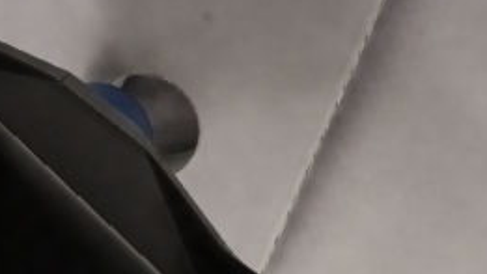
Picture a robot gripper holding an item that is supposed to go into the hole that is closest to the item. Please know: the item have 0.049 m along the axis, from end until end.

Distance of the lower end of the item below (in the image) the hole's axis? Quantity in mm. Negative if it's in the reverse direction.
-0.7

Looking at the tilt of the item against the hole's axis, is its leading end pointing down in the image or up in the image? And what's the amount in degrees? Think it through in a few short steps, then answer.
Leading end at (97, 137)
10 mm back along its center line: (78, 153)
If it were straight, that would be at (70, 159)
The difference has a component of 6.7 px up in the image
At about 7.24 px/mm, that's 6.7 / 7.24 = 0.9 mm
Its back end leans asin(0.9 / 10) = 5° that way, so its leading end points down in the image
=> down, 5 degrees
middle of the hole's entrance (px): (142, 128)
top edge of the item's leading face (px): (100, 82)
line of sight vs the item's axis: 18 degrees
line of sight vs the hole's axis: 23 degrees
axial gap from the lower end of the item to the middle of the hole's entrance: 9.5 mm
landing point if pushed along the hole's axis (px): (118, 120)
